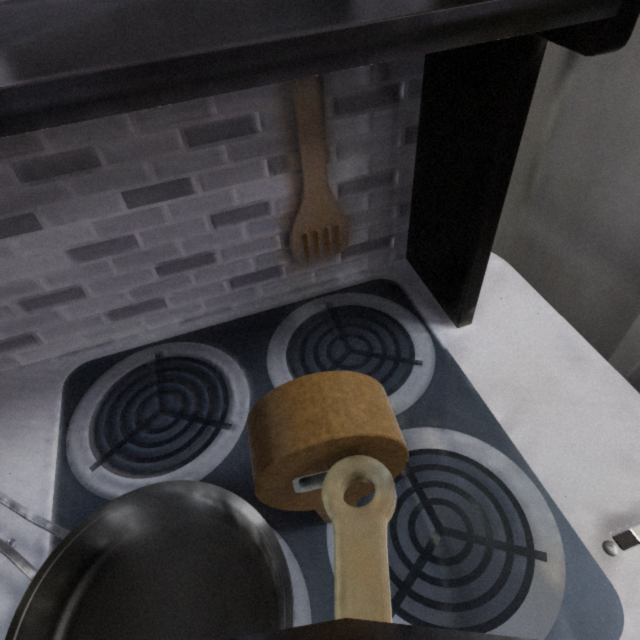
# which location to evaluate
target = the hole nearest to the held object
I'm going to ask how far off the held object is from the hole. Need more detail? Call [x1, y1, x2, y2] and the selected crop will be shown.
[190, 330, 500, 640]
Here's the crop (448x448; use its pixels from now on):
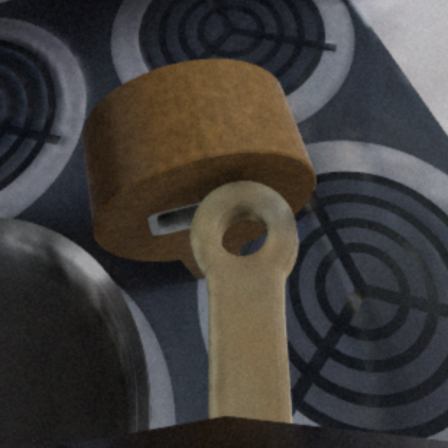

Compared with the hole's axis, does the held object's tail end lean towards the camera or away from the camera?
Towards

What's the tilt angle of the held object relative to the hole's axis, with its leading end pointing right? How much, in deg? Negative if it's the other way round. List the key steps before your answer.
Leading end at (243, 186)
50 mm back along its center line: (249, 399)
If it were straight, that would be at (305, 393)
The difference has a component of 55.2 px left
At about 4.52 px/mm, that's 55.2 / 4.52 = 12.2 mm
Its tail end leans asin(12.2 / 50) = 14° that way, so its leading end points right
=> 14

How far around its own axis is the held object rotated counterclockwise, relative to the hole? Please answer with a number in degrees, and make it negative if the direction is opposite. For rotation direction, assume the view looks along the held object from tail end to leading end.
7

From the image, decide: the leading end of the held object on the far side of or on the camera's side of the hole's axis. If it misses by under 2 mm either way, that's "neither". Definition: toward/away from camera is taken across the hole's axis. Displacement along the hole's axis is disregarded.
Camera's side

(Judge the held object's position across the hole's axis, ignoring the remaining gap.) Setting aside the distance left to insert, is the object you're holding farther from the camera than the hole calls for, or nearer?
Nearer

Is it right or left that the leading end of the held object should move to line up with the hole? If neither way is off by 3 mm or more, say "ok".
Left

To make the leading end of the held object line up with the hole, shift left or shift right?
Left

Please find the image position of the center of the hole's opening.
(207, 212)

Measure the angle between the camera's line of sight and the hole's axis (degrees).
67

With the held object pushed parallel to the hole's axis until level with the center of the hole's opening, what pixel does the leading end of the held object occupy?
(238, 172)
